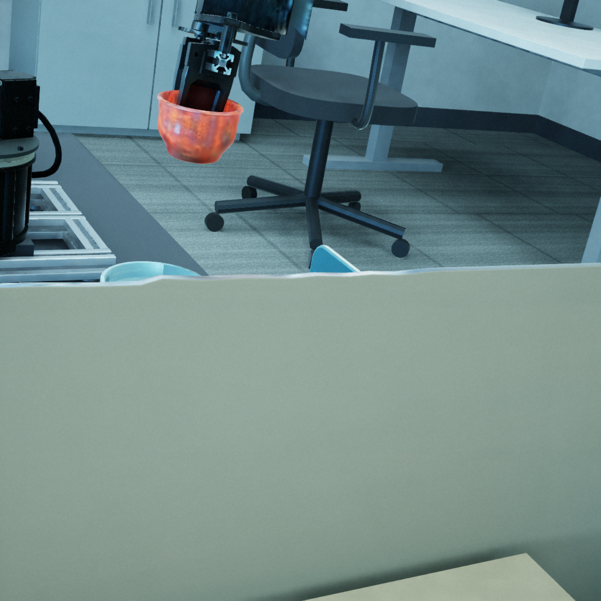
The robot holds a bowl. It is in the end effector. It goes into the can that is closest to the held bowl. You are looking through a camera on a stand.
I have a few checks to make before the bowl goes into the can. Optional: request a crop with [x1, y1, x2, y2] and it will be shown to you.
[30, 70, 320, 360]
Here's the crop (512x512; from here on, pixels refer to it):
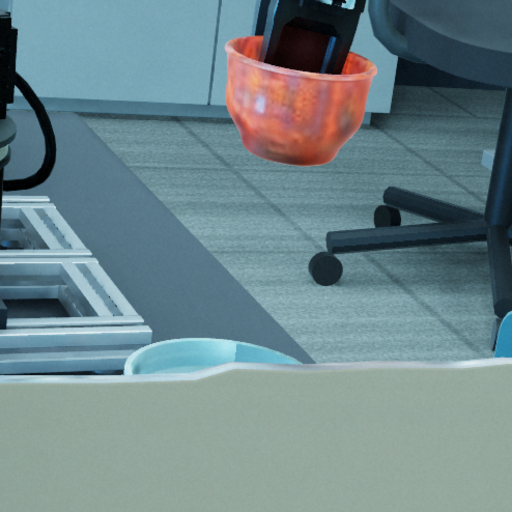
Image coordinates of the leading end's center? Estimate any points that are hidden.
(288, 154)
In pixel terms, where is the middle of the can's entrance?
(223, 374)
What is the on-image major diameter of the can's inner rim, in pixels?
184
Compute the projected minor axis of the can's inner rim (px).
70
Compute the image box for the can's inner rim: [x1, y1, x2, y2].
[132, 340, 314, 412]
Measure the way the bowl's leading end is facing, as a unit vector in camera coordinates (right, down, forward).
[-0.18, 0.91, 0.38]
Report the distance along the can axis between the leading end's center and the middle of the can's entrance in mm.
74.9 mm
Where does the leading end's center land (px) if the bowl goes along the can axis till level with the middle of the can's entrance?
(260, 372)
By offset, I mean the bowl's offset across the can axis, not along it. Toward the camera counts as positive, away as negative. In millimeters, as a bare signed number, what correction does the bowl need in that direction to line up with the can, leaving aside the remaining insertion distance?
5.7
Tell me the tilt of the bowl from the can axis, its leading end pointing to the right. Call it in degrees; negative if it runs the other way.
-0.5
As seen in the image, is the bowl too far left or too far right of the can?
Too far right
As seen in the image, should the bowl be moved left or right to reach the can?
Left
